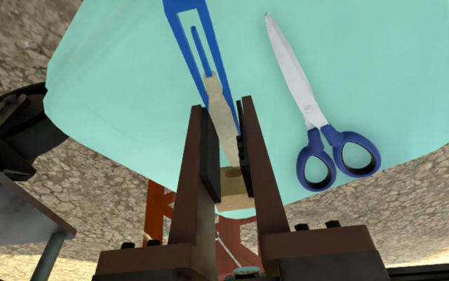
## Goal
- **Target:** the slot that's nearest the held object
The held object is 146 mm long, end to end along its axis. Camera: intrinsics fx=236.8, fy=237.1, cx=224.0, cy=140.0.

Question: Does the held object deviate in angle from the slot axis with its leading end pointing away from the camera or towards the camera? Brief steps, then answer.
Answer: If it were straight, the held object would be seen about 26° from end-on
It's seen about 21° from end-on
Its rear end leans 26 - 21 = 5° towards the camera, so its leading end points away from the camera
Answer: away

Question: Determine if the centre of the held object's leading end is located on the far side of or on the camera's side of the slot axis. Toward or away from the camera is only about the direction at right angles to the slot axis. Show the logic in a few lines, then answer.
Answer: Leading end at [239, 164], slot at [234, 173]
Gap along the axis ≈ 2.6 mm
Pushed straight in, it lands at [239, 165]
Its miss has a component of 6.9 px away from the camera
Scale that way ≈ 1.27 px/mm
Offset = 6.9 / 1.27 = 5.4 mm
Answer: far side

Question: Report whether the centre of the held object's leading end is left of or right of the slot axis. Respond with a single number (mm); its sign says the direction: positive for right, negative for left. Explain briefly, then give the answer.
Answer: Leading end at [239, 164], slot at [234, 173]
Gap along the axis ≈ 2.6 mm
Pushed straight in, it lands at [239, 165]
Its miss has a component of 6.4 px right
Scale that way ≈ 1.38 px/mm
Offset = 6.4 / 1.38 = 4.6 mm
Answer: 4.6

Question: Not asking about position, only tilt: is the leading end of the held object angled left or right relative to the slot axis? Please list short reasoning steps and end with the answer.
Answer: Leading end at [239, 164]
50 mm back along its center line: [228, 131]
If it were straight, that would be at [236, 123]
The difference has a component of 8.6 px left
At about 1.86 px/mm, that's 8.6 / 1.86 = 4.6 mm
Its rear end leans asin(4.6 / 50) = 5° that way, so its leading end points right
Answer: right
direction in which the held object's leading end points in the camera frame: [0.18, 0.43, 0.88]
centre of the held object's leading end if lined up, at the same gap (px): [234, 171]
